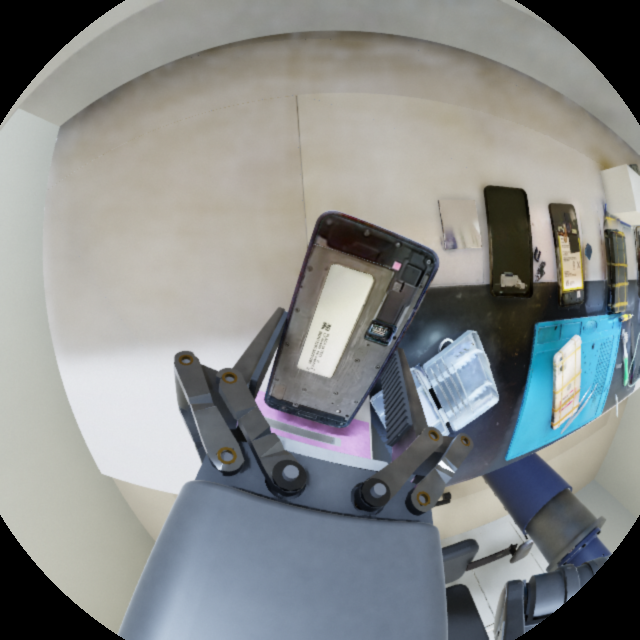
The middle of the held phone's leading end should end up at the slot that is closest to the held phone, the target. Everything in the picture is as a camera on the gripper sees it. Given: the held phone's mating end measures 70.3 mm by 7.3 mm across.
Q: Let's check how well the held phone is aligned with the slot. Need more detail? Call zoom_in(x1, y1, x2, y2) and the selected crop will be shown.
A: zoom_in(140, 160, 520, 540)
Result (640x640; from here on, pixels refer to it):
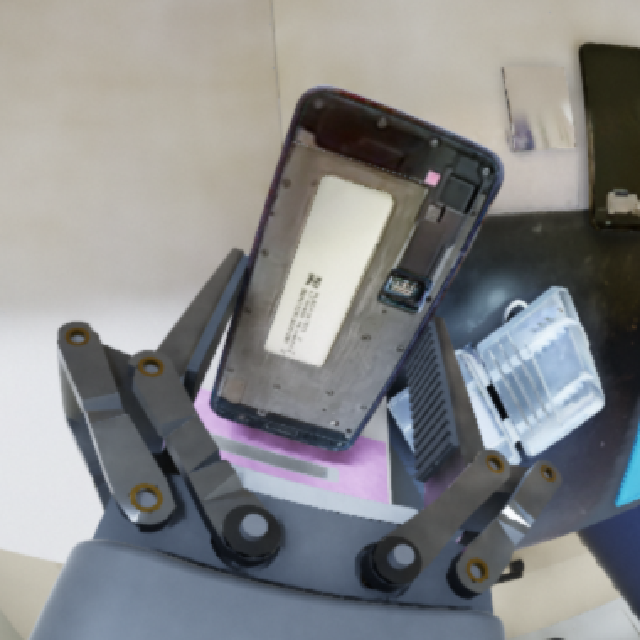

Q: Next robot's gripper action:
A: Move the held phone 1.0 mm left and 1.9 mm away from the camera. Then push it straight in.
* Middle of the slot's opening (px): (263, 456)
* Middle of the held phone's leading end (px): (278, 431)
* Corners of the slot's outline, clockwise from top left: (200, 429), (328, 467), (327, 479), (196, 441)
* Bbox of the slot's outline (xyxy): [196, 429, 328, 479]
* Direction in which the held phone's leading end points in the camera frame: [-0.31, 0.83, 0.47]
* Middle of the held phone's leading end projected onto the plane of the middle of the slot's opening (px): (264, 459)
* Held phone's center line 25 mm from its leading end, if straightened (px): (294, 397)
